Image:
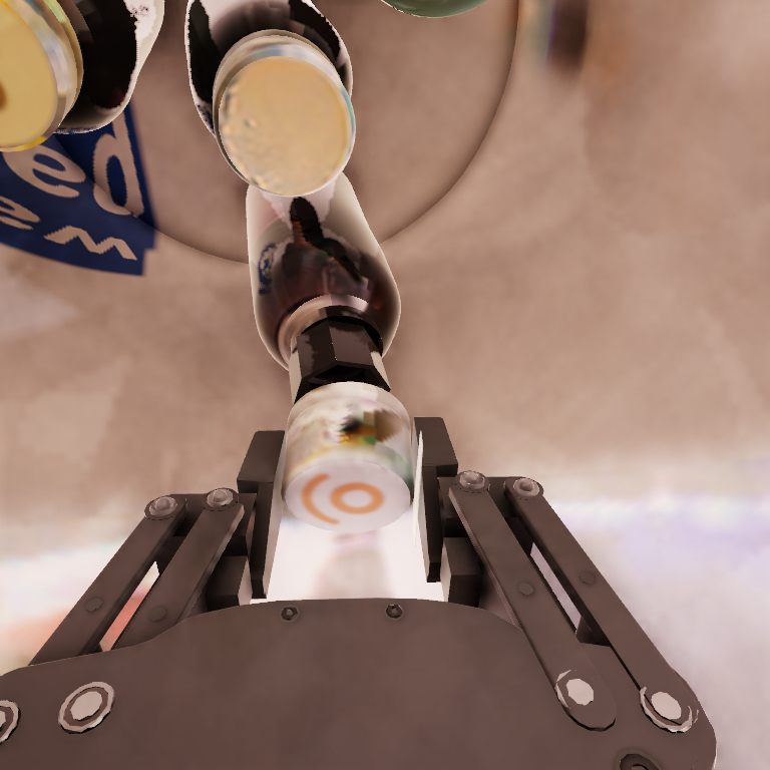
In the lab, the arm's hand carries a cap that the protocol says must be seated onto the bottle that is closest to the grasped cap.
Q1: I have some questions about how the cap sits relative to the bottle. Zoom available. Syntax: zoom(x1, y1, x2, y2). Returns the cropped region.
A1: zoom(200, 320, 430, 550)
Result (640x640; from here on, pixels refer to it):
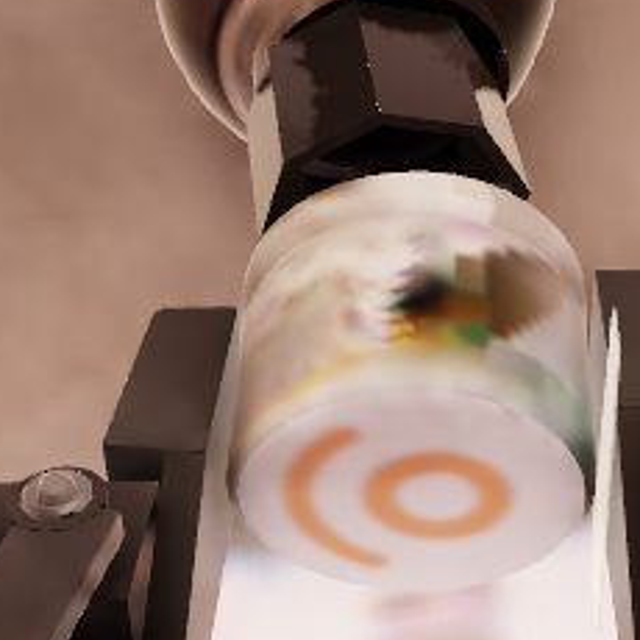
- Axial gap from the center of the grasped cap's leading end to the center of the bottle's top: 11.4 mm
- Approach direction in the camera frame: [-0.20, -0.67, 0.71]
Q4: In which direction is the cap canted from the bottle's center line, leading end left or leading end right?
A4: Right
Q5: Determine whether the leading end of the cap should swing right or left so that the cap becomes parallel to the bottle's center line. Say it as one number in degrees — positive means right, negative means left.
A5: -10
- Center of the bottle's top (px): (395, 216)
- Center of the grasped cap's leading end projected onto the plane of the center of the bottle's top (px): (398, 214)
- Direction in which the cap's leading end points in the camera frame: [-0.03, -0.69, 0.73]
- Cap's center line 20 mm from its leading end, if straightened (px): (455, 482)
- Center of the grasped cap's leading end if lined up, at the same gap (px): (413, 303)
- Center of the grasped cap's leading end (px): (417, 301)
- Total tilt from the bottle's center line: 10°
